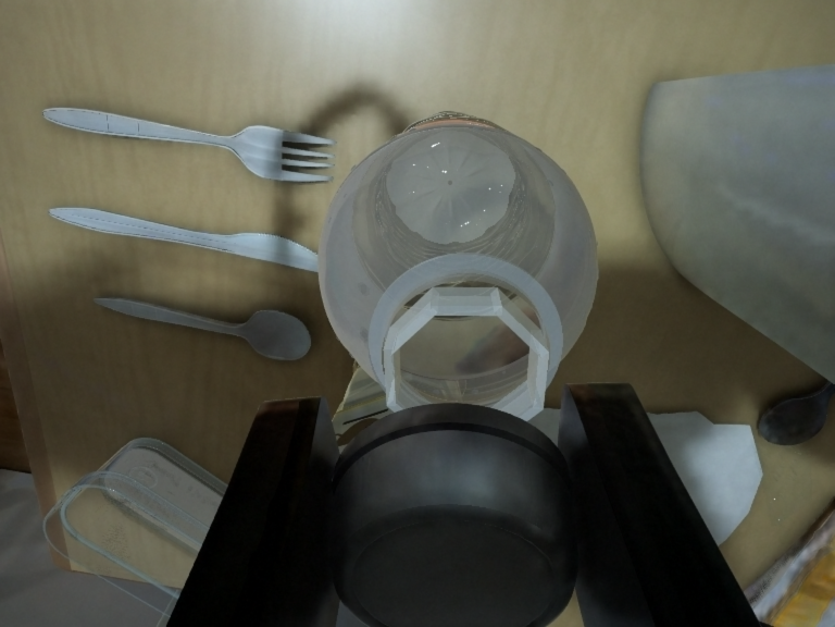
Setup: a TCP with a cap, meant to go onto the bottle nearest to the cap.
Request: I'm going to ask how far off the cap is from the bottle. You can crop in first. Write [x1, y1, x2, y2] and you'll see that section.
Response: [315, 107, 835, 627]
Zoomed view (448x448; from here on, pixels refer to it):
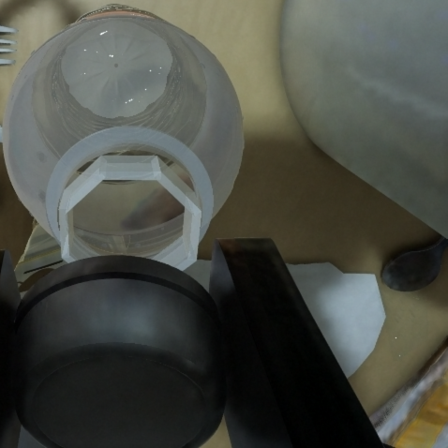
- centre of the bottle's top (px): [129, 236]
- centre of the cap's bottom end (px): [116, 335]
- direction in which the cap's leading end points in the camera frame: [0.05, -0.48, 0.87]
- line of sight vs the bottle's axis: 32°
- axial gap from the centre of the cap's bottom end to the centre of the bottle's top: 13.3 mm
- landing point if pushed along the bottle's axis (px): [116, 277]
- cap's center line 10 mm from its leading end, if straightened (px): [116, 398]

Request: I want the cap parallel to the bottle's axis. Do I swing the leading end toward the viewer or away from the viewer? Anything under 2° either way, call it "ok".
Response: away

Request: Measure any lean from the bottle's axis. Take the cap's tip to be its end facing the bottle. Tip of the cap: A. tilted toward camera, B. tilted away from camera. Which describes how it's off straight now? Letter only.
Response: A

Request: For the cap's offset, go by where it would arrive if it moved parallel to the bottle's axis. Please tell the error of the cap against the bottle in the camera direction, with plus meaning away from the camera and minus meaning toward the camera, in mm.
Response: +8.4 mm

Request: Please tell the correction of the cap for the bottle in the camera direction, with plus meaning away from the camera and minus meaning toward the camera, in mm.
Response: -8.4 mm

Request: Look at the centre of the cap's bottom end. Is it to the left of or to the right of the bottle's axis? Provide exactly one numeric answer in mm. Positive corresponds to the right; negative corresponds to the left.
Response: -2.4

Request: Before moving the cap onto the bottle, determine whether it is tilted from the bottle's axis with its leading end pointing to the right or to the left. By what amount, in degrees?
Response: 0°
